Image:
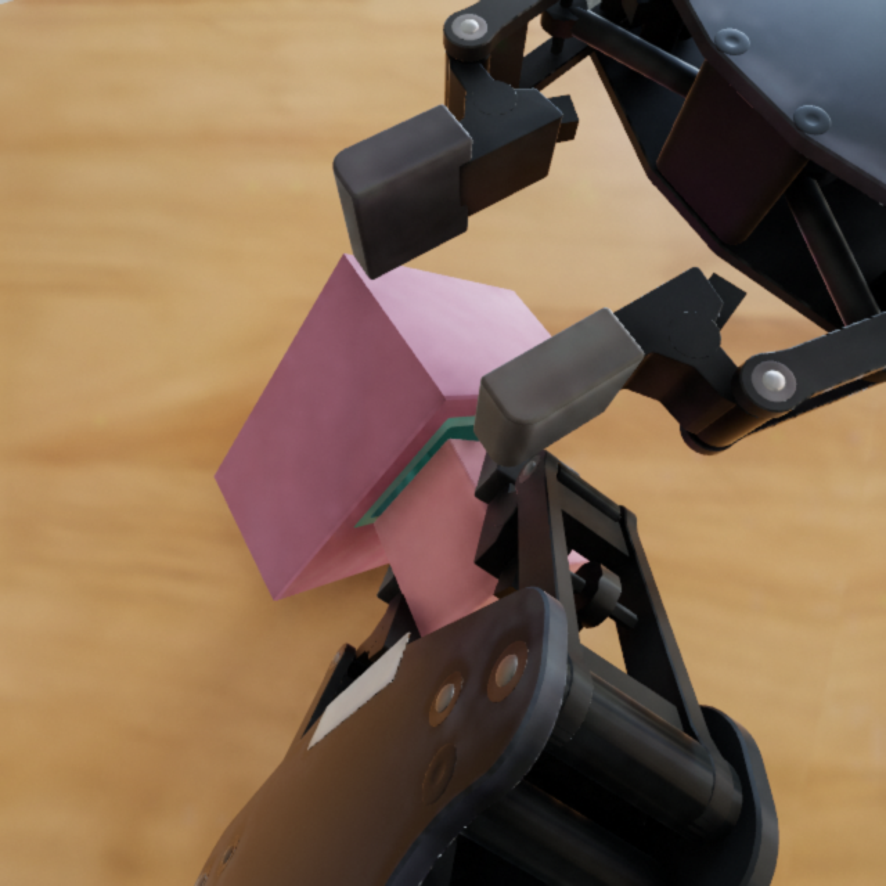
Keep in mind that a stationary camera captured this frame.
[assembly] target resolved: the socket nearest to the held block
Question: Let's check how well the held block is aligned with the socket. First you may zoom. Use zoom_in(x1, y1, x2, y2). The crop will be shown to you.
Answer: zoom_in(340, 370, 640, 670)
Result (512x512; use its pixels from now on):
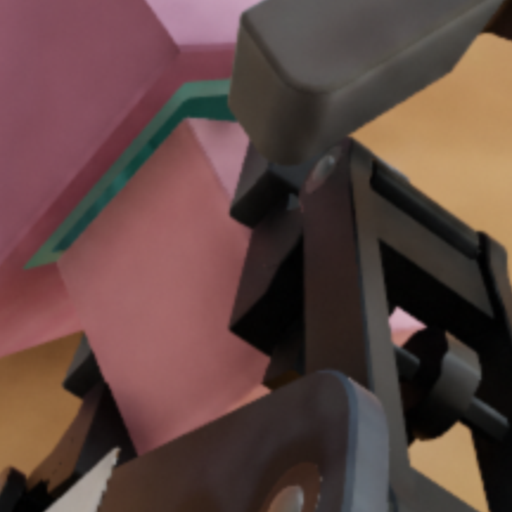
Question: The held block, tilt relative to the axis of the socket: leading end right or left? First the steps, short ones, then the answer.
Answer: Leading end at (200, 194)
10 mm back along its center line: (233, 257)
If it were straight, that would be at (242, 256)
The difference has a component of 7.6 px left
At about 7.78 px/mm, that's 7.6 / 7.78 = 1.0 mm
Its rear end leans asin(1.0 / 10) = 6° that way, so its leading end points right
So: Right
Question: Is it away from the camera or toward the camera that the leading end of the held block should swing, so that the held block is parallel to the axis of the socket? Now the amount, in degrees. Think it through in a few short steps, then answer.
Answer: If it were straight, the held block would be seen about 73° from end-on
It's seen about 65° from end-on
Its rear end leans 73 - 65 = 8° toward the camera, so its leading end points away from the camera
So: Toward, 8°
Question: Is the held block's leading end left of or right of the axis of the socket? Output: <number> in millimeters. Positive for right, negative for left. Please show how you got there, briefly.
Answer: Leading end at (200, 194), socket at (193, 166)
Gap along the axis ≈ 4.6 mm
Pushed straight in, it lands at (182, 167)
Its miss has a component of 9.8 px left
Scale that way ≈ 7.38 px/mm
Offset = 9.8 / 7.38 = 1.3 mm
So: -1.3
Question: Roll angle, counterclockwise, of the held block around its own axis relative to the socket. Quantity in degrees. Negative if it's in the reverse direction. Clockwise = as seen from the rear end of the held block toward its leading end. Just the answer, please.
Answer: 0
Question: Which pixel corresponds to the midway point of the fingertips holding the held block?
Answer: (235, 256)
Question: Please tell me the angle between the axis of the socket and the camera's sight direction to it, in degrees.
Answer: 72°
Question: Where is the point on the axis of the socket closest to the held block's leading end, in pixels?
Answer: (211, 193)
